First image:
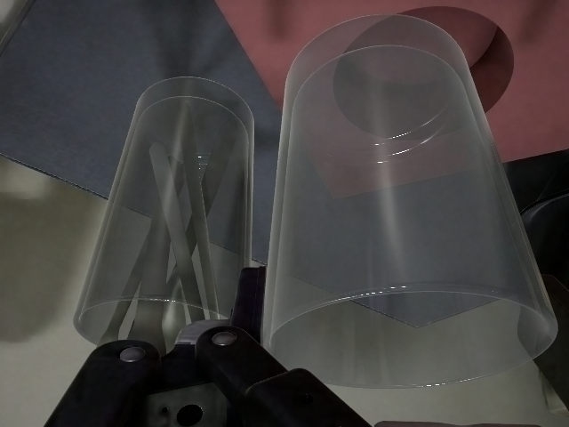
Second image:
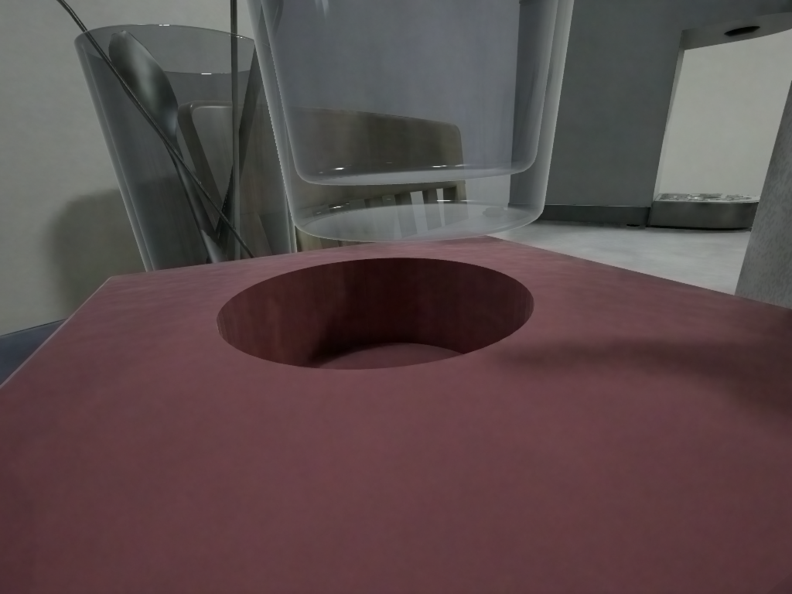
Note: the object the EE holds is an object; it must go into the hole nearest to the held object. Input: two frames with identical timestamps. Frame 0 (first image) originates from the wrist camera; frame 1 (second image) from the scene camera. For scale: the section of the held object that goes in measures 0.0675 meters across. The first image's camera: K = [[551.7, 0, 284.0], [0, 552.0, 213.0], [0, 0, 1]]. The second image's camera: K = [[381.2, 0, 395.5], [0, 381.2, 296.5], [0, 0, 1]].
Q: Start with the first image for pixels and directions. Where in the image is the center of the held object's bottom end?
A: x=374, y=85
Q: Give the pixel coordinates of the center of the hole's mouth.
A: x=420, y=82
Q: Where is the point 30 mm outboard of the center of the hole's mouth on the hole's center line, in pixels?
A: x=430, y=140
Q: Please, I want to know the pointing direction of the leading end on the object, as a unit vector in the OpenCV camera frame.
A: [0.01, -0.84, 0.54]
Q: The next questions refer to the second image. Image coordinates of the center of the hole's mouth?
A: x=377, y=293
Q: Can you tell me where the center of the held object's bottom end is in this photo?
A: x=415, y=218
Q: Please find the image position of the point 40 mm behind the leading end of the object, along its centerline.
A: x=409, y=45
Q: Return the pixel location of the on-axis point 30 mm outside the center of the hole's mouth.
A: x=368, y=154
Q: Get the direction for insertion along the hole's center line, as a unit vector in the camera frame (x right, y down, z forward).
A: [0.04, 0.94, 0.33]
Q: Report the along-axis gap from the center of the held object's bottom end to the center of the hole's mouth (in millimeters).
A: 13.9 mm
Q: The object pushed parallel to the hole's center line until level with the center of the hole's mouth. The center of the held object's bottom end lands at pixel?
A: x=417, y=267
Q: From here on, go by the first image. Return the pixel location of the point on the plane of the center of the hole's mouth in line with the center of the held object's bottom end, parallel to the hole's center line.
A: x=371, y=59
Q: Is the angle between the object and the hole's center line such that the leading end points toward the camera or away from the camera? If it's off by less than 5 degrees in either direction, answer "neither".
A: neither
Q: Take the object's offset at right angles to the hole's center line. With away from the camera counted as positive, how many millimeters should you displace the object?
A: 15.6 mm
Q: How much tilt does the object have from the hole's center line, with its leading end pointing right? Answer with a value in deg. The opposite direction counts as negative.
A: -1
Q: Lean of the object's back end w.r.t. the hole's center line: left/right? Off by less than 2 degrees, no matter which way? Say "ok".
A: ok
